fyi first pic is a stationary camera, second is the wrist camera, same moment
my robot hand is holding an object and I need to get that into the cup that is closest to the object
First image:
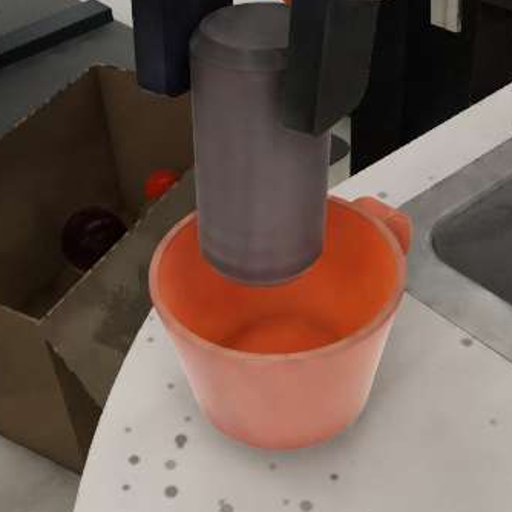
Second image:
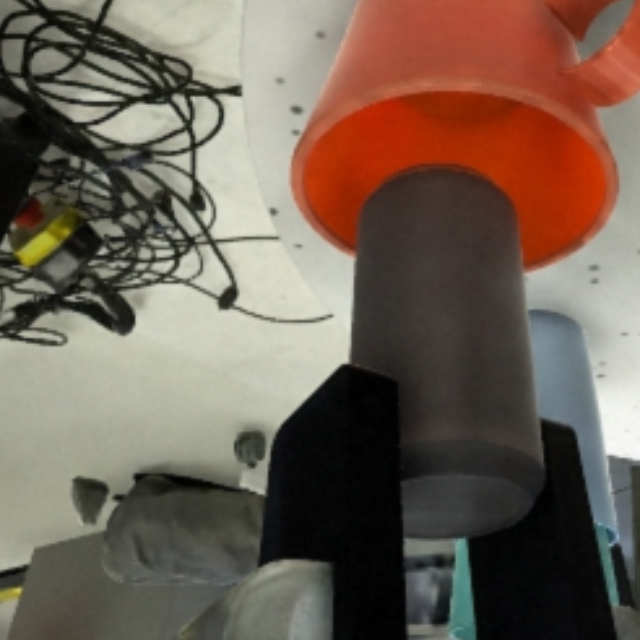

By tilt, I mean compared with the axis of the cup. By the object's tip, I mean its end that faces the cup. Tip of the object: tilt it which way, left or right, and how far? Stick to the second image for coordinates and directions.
3.2° to the right

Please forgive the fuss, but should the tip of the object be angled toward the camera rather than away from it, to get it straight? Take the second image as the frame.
Yes

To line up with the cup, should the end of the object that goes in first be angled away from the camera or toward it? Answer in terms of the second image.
toward
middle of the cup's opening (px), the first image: [275, 264]
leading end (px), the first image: [261, 255]
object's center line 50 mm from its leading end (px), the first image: [262, 43]
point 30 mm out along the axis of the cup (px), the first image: [269, 155]
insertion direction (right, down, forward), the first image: [0.10, 0.73, 0.68]
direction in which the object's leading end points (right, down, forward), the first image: [0.04, 0.79, 0.62]
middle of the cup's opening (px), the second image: [456, 198]
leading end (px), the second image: [438, 209]
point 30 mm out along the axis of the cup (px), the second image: [451, 350]
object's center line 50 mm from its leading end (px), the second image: [444, 482]
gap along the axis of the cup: 2.8 mm
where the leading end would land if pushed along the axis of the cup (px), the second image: [438, 196]
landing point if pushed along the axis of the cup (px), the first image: [261, 264]
